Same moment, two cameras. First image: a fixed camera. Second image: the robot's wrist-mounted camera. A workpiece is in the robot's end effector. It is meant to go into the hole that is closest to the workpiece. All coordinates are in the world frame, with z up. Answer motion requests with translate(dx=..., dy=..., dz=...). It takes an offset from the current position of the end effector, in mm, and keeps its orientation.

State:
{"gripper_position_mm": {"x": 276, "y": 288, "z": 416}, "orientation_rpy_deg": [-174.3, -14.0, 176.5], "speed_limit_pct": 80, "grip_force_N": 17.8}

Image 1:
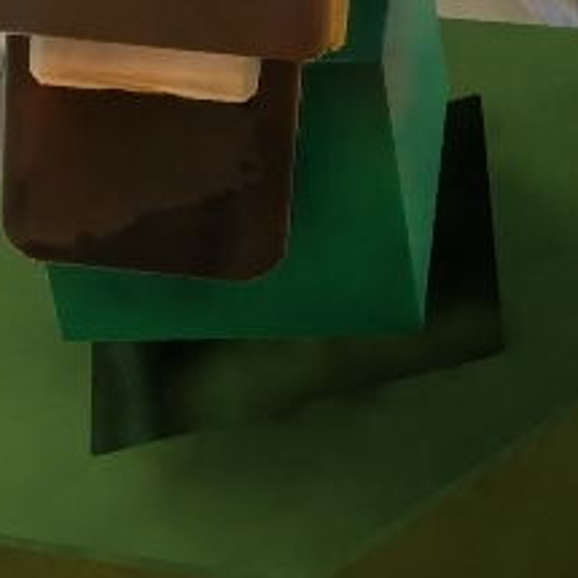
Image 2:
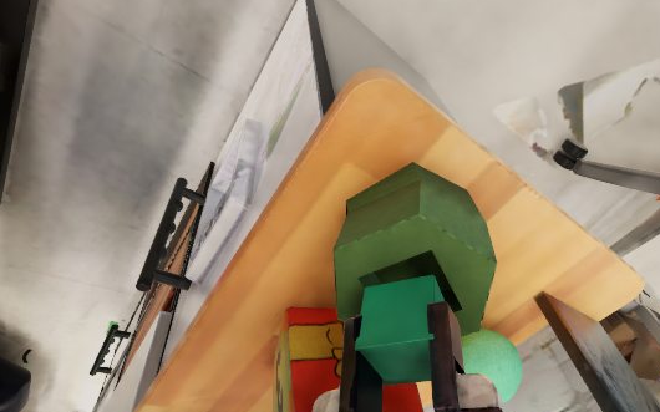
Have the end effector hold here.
translate(dx=0, dy=0, dz=0)
